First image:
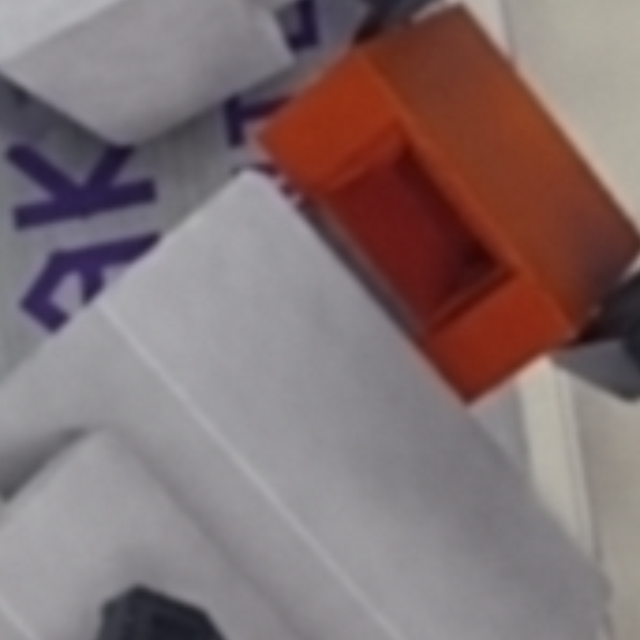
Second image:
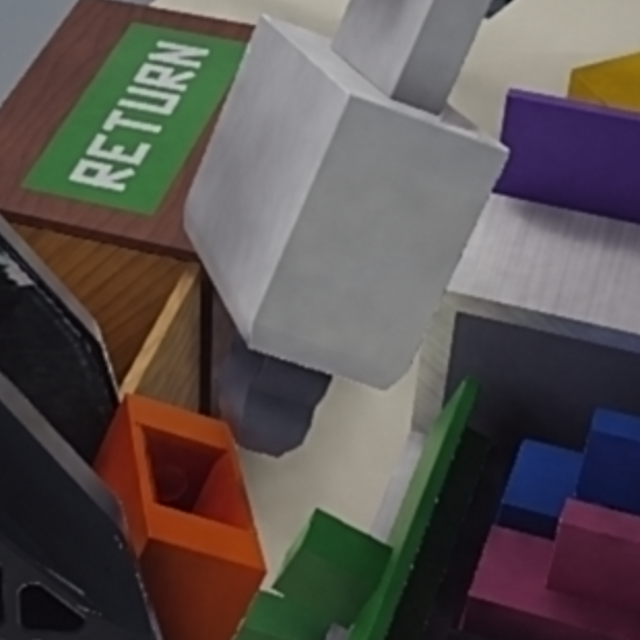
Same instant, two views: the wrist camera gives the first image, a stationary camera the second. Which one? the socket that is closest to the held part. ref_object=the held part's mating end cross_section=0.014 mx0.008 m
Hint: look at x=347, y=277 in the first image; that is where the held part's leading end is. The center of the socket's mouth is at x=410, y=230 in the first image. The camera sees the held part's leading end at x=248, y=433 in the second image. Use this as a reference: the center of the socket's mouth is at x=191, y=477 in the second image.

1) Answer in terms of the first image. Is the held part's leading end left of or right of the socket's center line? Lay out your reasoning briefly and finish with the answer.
Leading end at x=347, y=277, socket at x=410, y=230
Gap along the axis ≈ 7.4 mm
Pushed straight in, it lands at x=381, y=252
Its miss has a component of 29.1 px left
Scale that way ≈ 10.48 px/mm
Offset = 29.1 / 10.48 = 2.8 mm
Answer: left

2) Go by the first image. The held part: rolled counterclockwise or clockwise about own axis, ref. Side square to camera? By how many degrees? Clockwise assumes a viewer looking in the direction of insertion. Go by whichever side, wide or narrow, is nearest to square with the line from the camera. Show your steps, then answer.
Across its leading end, its midline runs from x=300, y=223 to x=394, y=331
Square to the camera, that would run from x=291, y=232 to x=403, y=323
So it's rolled about 11° clockwise
Answer: 11° clockwise

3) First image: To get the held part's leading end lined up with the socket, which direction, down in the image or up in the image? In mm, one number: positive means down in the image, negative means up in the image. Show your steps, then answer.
Leading end at x=347, y=277, socket at x=410, y=230
Gap along the axis ≈ 7.4 mm
Pushed straight in, it lands at x=381, y=252
Its miss has a component of 26.4 px down in the image
Scale that way ≈ 10.5 px/mm
Offset = 26.4 / 10.5 = 2.5 mm
Answer: -2.5

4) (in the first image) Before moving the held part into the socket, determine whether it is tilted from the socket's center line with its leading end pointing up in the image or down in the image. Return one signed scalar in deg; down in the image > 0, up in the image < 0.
-4

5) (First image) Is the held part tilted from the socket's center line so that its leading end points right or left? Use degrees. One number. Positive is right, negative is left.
-5

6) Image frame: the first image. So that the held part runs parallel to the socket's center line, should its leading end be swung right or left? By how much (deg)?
5° right

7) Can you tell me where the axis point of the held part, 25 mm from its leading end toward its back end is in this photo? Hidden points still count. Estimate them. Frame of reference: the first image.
x=238, y=409

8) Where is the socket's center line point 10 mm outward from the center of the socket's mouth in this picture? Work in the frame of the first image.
x=366, y=264

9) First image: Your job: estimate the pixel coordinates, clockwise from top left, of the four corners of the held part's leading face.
x=275, y=243, x=326, y=202, x=421, y=312, x=368, y=350

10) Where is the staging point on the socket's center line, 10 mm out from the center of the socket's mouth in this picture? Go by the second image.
x=227, y=404

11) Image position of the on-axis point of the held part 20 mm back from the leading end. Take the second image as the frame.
x=317, y=273

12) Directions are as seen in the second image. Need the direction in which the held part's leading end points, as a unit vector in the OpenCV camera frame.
[-0.34, 0.88, 0.33]

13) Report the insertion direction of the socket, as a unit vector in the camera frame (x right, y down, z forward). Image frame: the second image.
[-0.37, 0.82, 0.43]

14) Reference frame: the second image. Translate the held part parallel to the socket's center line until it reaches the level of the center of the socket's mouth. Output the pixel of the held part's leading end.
x=221, y=487

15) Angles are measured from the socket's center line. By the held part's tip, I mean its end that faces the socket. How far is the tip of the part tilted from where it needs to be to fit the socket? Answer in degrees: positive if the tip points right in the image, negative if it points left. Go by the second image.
+3°

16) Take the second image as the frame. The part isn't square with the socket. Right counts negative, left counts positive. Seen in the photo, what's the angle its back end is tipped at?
3°
